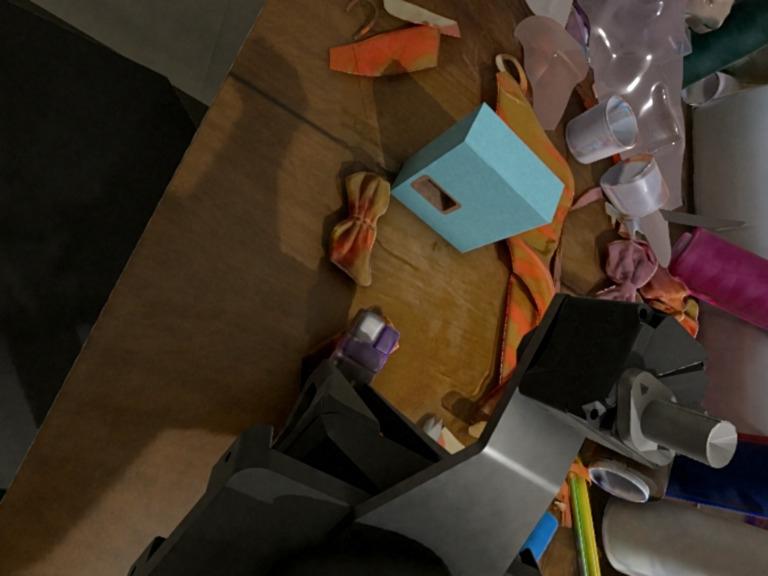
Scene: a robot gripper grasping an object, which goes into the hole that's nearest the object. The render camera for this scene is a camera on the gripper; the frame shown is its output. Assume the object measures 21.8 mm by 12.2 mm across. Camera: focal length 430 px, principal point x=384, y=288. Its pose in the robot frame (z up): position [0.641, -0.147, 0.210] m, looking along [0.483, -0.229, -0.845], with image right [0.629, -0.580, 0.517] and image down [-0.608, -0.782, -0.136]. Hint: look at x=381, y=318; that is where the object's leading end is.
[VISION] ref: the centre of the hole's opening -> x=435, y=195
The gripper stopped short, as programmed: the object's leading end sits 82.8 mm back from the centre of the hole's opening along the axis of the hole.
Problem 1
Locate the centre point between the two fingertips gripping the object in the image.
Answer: x=336, y=378
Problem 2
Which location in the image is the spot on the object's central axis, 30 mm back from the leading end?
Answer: x=347, y=373
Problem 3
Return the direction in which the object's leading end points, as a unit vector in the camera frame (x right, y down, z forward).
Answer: [0.52, -0.84, 0.12]
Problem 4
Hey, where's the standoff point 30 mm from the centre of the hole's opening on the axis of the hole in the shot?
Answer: x=414, y=236
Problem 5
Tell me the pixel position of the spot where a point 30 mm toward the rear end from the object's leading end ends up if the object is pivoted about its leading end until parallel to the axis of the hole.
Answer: x=353, y=375
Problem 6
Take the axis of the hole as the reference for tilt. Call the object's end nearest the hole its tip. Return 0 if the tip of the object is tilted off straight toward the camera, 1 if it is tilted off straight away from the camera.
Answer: 0
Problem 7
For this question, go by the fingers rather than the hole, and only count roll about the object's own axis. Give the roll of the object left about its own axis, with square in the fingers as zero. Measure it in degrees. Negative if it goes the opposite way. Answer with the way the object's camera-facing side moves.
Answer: +3
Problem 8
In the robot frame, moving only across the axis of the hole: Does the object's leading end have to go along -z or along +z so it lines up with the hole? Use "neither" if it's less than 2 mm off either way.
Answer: -z
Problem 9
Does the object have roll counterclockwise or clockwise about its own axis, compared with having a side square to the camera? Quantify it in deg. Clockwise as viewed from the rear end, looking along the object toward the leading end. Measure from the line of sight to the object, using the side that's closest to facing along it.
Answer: Clockwise, 20°
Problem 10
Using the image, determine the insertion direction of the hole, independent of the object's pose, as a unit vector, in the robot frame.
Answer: [0.95, 0.30, 0.00]
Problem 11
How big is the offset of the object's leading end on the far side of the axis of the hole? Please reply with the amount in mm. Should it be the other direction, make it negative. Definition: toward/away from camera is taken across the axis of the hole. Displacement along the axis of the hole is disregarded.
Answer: -6.5
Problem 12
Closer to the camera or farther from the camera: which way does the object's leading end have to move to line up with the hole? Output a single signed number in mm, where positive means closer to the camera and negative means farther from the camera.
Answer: -6.5
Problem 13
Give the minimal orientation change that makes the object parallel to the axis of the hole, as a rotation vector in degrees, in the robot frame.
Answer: [-5, 16, -2]
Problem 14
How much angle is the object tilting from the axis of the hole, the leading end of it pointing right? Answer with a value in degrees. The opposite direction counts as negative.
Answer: +5
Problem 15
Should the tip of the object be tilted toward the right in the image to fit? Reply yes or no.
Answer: no
